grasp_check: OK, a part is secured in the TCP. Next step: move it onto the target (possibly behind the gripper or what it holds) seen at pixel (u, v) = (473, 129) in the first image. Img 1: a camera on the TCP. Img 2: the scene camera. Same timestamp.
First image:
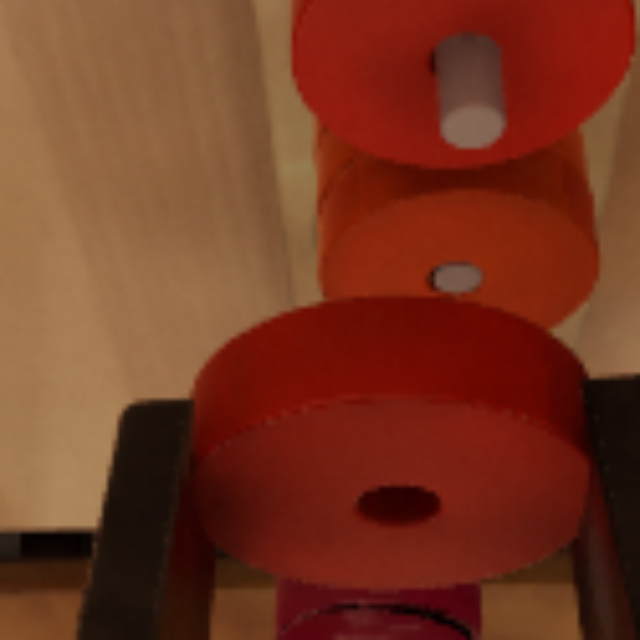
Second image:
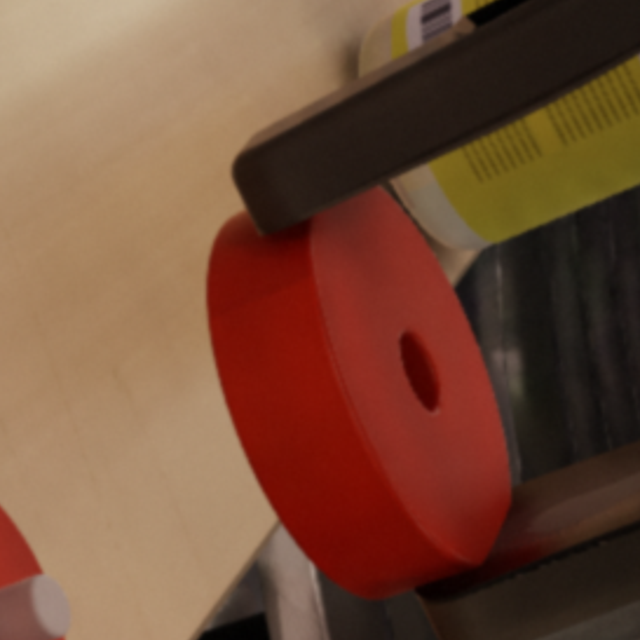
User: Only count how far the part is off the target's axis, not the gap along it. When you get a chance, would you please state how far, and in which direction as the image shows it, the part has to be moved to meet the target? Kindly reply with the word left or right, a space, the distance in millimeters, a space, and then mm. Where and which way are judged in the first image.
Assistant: right 9.3 mm
